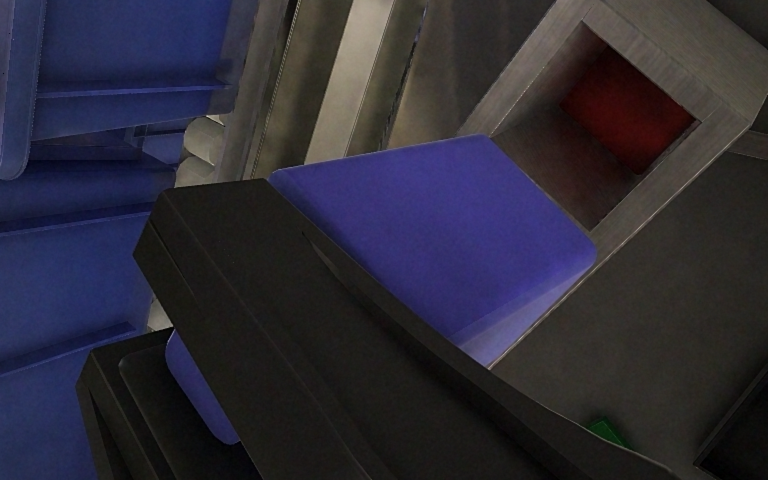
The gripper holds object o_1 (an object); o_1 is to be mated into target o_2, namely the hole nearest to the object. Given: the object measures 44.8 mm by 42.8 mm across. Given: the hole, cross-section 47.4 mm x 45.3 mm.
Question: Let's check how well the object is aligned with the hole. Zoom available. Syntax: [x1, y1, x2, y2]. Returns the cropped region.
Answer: [298, 10, 768, 480]
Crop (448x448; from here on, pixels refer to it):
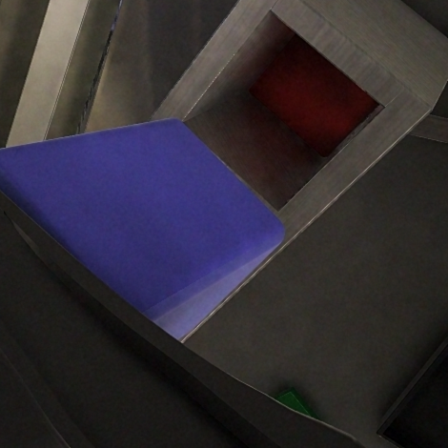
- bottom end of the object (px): (178, 228)
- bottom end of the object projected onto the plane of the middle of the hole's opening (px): (249, 170)
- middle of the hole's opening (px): (274, 115)

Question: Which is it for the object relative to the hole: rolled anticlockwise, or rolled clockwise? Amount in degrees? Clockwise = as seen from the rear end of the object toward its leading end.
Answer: 1° anticlockwise

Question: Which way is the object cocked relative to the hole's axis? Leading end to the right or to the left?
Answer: right

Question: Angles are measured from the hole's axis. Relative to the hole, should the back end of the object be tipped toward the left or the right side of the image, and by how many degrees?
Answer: Toward the right side, 7 degrees
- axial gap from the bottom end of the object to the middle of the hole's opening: 60.8 mm

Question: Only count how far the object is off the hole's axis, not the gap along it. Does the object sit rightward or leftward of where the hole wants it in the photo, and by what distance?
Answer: Leftward, 6.2 mm

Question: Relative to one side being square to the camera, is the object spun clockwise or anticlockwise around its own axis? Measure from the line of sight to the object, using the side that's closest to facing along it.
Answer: anticlockwise

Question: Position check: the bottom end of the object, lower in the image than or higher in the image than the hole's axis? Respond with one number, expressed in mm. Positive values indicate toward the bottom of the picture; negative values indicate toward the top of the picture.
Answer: 19.5
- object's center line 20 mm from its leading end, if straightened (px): (145, 255)
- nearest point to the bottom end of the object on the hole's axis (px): (205, 161)
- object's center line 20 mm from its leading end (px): (137, 246)
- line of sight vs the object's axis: 33°

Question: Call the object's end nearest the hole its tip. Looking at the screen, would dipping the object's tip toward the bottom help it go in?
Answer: No

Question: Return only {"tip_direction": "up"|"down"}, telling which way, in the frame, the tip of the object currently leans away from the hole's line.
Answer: {"tip_direction": "down"}
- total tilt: 8°
